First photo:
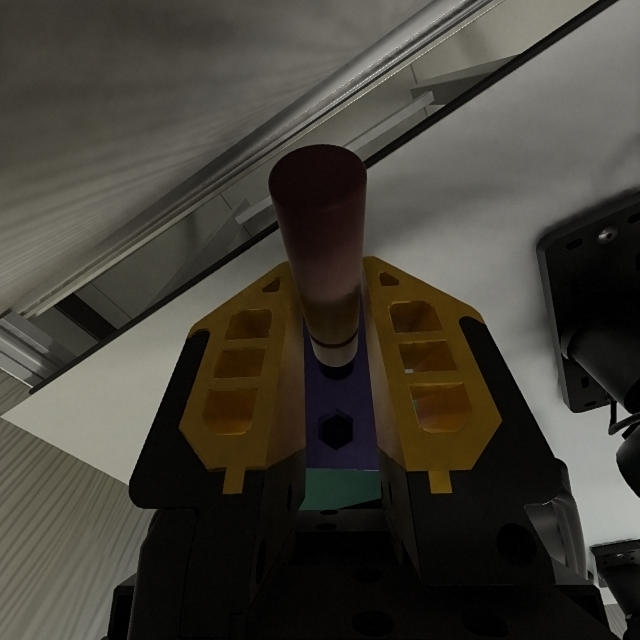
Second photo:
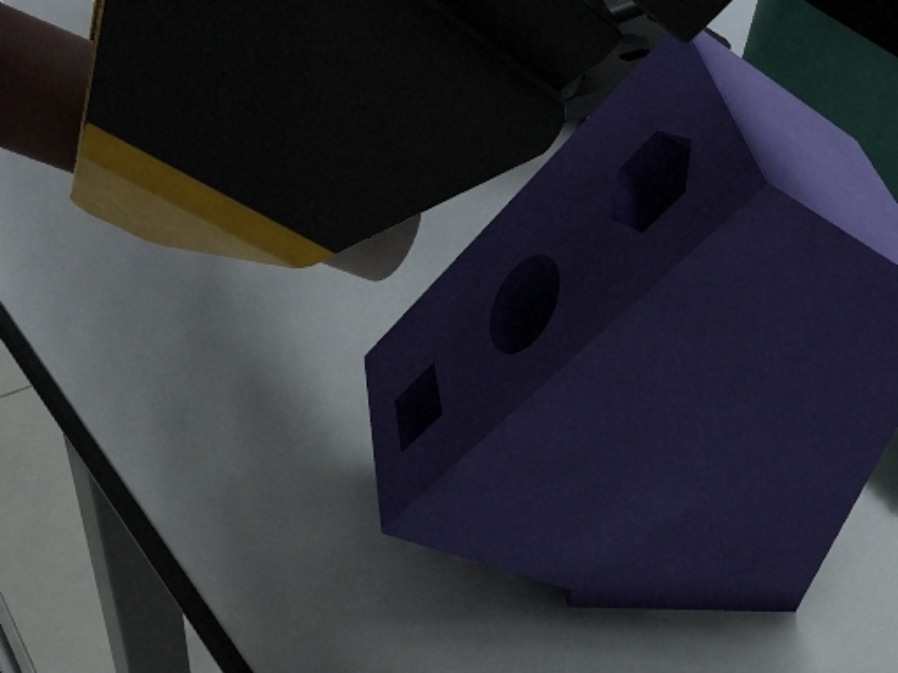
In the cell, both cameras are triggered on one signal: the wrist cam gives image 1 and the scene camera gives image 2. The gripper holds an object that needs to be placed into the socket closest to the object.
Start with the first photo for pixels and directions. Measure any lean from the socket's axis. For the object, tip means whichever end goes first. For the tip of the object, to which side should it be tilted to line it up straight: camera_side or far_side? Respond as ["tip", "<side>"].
["tip", "far_side"]
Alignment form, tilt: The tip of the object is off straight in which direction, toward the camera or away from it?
The tip is off straight by 4° toward the camera.
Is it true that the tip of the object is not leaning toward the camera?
No
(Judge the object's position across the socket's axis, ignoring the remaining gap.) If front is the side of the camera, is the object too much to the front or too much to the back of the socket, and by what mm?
Too much to the front, 2.3 mm.
